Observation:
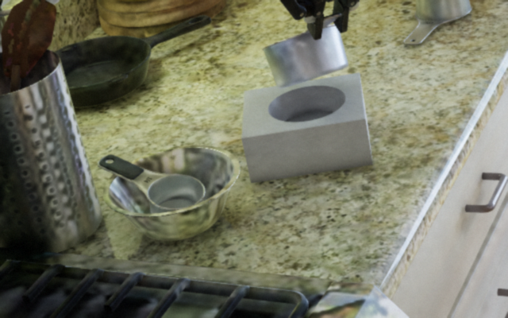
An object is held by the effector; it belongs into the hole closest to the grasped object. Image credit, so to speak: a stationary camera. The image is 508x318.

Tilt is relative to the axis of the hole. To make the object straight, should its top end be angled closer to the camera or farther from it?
It should be angled closer to the camera.
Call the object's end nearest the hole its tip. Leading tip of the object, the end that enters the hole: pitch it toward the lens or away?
Away
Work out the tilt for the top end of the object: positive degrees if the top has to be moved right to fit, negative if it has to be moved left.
+7.4°
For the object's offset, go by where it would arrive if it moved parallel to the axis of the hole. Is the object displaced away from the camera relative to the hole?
Yes
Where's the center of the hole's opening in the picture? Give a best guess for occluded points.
[306, 103]
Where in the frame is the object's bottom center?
[313, 78]
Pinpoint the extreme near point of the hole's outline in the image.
[309, 120]
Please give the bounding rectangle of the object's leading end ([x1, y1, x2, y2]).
[278, 66, 348, 89]
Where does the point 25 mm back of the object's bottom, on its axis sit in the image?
[306, 55]
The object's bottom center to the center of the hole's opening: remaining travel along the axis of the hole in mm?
22 mm
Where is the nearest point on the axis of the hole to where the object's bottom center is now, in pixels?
[303, 85]
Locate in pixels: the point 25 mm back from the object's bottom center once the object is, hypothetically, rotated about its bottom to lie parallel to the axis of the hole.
[309, 56]
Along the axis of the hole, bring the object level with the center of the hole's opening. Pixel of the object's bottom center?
[316, 96]
